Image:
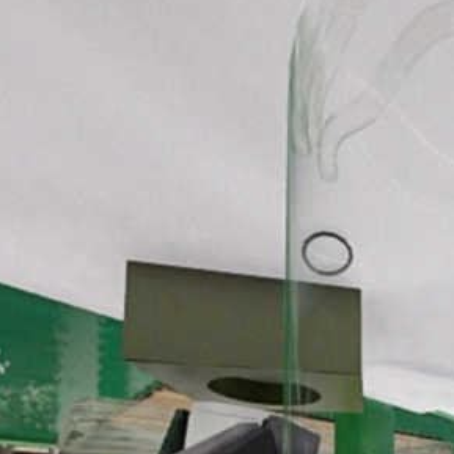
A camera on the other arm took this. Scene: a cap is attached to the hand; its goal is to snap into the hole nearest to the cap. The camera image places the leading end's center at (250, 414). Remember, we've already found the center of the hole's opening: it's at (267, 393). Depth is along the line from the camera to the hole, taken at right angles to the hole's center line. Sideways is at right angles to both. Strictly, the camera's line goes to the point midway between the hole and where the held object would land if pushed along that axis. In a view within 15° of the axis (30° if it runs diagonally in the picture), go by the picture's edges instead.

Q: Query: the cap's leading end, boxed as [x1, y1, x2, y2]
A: [192, 401, 301, 424]

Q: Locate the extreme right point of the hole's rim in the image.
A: (320, 398)

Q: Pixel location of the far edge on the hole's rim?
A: (266, 404)

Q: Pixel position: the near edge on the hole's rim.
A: (269, 378)

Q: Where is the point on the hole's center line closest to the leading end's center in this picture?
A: (267, 416)

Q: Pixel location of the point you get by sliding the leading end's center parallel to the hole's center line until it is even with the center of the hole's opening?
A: (251, 389)

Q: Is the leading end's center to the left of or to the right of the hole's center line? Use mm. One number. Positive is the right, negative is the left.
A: -6

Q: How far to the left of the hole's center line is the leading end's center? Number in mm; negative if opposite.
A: 6

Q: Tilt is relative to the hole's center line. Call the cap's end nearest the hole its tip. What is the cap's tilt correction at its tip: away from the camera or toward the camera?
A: The tip needs 5° away from the camera.

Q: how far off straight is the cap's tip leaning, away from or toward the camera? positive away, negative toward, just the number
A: -5°

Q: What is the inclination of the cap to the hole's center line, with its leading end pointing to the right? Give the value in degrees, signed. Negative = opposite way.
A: 7

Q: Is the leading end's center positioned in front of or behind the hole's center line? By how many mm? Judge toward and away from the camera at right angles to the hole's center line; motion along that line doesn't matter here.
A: Can't tell exactly from this view: probably between 6 mm in front and 5 mm behind. A closer look or another angle would help.
